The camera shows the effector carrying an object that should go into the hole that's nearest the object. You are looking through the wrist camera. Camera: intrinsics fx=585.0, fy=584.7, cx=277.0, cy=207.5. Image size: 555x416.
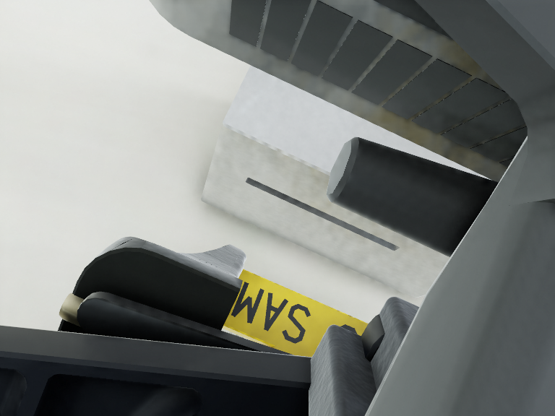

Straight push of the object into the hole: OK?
Not yet. Tilt the object's tail end 7° away from the viewer, pivoting on its leading end. Shift the object 7 mm to the left and 1 mm away from the viewer. Then slide it straight in.
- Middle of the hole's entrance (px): (322, 214)
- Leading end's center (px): (315, 302)
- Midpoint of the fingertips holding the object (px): (313, 310)
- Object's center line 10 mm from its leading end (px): (304, 334)
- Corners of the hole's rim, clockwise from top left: (247, 177), (400, 247), (394, 250), (245, 182)
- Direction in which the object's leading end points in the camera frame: [0.34, -0.83, 0.44]
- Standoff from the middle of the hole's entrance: 26 mm
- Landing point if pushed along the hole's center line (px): (346, 223)
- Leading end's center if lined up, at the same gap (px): (291, 293)
